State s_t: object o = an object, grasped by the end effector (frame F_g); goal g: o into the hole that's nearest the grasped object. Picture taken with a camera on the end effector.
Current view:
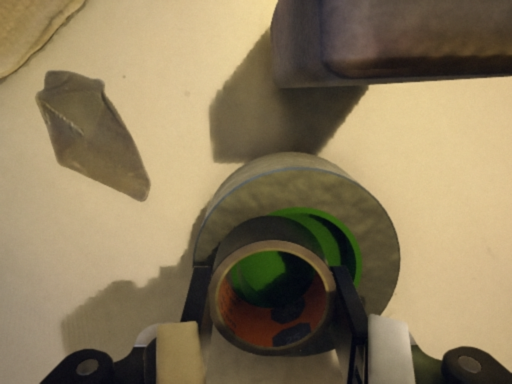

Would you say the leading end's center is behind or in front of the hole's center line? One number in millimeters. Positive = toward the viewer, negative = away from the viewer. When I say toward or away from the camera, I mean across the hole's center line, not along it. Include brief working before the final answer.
Leading end at (270, 267), hole at (296, 269)
Gap along the axis ≈ 3.1 mm
Pushed straight in, it lands at (269, 264)
Its miss has a component of 10.0 px toward the viewer
Scale that way ≈ 2.14 px/mm
Offset = 10.0 / 2.14 = 4.7 mm
Final answer: 4.7
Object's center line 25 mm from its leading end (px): (272, 300)
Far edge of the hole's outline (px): (305, 320)
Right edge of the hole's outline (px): (356, 259)
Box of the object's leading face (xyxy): [215, 215, 324, 315]
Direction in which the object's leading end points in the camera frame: [0.00, -0.26, 0.96]
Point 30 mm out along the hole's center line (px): (306, 309)
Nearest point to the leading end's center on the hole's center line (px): (297, 273)
